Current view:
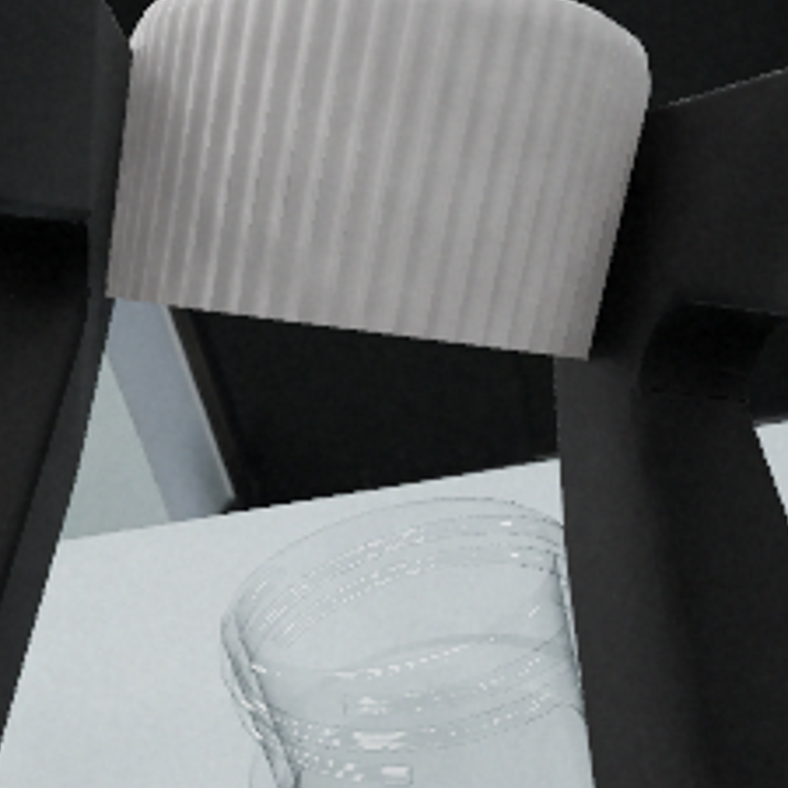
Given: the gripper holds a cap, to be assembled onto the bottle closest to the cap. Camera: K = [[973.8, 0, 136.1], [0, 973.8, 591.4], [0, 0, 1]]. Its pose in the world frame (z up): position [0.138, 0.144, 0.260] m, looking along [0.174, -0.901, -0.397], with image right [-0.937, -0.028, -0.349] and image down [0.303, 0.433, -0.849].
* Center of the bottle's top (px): (385, 576)
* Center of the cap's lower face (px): (334, 326)
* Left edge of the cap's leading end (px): (105, 296)
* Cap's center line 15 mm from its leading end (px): (377, 80)
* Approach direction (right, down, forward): [0.35, 0.85, 0.40]
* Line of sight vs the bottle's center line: 63 deg
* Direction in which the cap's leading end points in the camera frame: [-0.12, 0.95, 0.28]

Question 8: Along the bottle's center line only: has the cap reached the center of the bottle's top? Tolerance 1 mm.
No
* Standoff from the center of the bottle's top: 0.0206 m
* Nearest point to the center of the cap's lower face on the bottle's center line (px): (312, 324)
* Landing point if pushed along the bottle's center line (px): (407, 588)

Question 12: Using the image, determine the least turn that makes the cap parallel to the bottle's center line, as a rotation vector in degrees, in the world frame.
[-9, 27, 0]

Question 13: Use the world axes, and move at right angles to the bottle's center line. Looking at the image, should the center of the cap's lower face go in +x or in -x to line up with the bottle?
+x

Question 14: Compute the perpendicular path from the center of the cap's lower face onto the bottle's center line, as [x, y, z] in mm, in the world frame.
[1.1, -2.9, 0.0]

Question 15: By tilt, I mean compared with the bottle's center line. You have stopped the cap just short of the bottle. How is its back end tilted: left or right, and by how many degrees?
Right, 26°

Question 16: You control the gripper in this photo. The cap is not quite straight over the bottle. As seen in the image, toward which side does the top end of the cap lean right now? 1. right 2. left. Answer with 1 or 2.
1

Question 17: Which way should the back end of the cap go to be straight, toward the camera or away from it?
Toward the camera, by 13°.

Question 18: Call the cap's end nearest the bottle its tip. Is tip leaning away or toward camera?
toward

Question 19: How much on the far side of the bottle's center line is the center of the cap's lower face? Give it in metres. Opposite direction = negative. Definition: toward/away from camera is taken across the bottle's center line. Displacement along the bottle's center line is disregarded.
-0.0028
